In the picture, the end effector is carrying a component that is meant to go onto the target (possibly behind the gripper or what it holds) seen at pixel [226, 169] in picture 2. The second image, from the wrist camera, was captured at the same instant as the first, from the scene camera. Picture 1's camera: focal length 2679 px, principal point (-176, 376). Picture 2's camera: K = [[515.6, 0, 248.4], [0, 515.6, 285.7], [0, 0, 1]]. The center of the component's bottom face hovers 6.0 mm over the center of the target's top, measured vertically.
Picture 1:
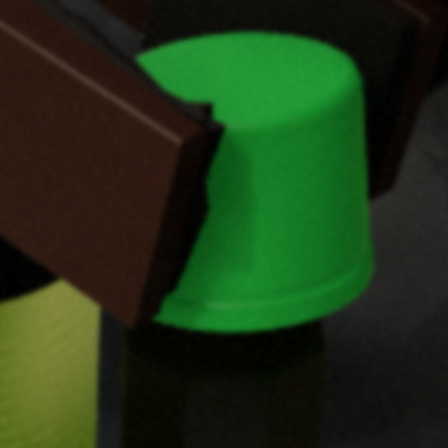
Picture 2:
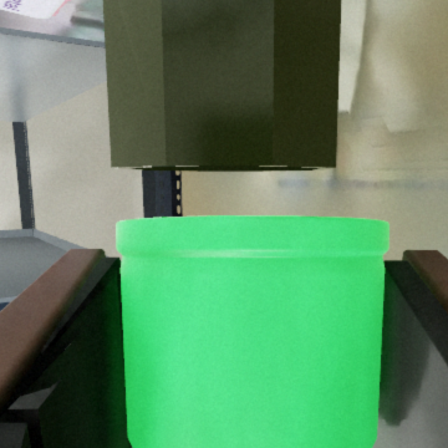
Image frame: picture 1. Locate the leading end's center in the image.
(242, 273)
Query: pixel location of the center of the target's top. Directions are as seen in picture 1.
(224, 325)
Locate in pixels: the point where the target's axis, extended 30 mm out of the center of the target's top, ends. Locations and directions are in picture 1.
(238, 99)
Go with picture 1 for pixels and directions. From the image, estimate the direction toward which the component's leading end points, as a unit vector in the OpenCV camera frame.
[0.11, 0.88, 0.47]
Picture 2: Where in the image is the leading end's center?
(252, 223)
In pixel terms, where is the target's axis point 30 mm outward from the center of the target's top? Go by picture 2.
(229, 417)
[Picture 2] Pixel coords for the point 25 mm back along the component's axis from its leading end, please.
(252, 436)
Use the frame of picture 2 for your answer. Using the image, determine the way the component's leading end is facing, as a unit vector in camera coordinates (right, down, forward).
[0.00, -1.00, -0.08]
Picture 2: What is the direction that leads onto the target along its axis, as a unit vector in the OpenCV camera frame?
[0.00, -0.98, -0.20]
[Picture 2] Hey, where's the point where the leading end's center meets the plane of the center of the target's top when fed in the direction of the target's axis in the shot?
(252, 169)
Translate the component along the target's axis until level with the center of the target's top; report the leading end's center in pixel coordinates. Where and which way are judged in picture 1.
(239, 316)
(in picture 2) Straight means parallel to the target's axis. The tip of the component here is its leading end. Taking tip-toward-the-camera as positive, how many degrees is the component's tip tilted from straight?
-7 degrees
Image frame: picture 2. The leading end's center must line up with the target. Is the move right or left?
left
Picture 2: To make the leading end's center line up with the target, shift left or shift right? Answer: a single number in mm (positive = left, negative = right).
2.9
